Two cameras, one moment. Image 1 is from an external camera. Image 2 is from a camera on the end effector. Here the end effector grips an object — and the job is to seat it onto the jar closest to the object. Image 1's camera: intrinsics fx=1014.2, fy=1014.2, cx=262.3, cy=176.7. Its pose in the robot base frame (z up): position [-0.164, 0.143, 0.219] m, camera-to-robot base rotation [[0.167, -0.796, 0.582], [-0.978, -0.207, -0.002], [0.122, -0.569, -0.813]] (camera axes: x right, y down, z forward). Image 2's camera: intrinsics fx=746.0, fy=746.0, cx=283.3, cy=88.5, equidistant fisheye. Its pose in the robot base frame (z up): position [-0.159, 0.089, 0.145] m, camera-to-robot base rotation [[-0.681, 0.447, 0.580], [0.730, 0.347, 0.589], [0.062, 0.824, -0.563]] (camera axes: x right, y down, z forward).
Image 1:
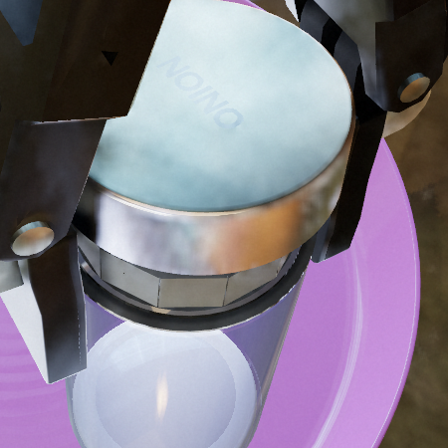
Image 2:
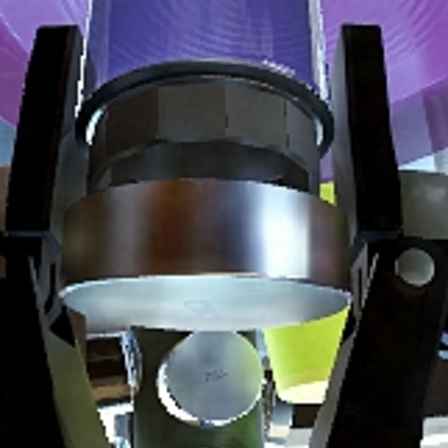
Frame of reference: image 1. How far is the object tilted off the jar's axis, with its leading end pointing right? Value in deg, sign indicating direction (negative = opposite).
2

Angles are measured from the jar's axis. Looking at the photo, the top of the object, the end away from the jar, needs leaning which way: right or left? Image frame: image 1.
right

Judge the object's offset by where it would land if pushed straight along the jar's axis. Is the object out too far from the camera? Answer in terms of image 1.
No

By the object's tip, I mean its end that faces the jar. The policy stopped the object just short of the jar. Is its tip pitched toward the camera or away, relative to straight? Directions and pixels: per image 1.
Its tip is pitched toward the camera.

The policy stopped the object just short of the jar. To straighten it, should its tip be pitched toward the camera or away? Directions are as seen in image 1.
Its tip should be pitched away from the camera.
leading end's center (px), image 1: (197, 156)
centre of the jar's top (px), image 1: (189, 173)
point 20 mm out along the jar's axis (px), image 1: (199, 90)
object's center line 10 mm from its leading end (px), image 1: (200, 108)
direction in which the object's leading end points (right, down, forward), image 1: [-0.09, 0.66, 0.74]
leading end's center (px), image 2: (206, 228)
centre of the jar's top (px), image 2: (205, 195)
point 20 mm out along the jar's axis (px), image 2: (207, 315)
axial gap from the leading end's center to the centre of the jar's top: 6.5 mm
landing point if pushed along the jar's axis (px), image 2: (205, 190)
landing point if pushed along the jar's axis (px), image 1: (194, 181)

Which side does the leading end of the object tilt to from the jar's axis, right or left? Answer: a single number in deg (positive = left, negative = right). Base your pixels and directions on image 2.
-1

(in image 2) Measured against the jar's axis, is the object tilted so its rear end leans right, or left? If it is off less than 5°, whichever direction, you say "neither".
neither
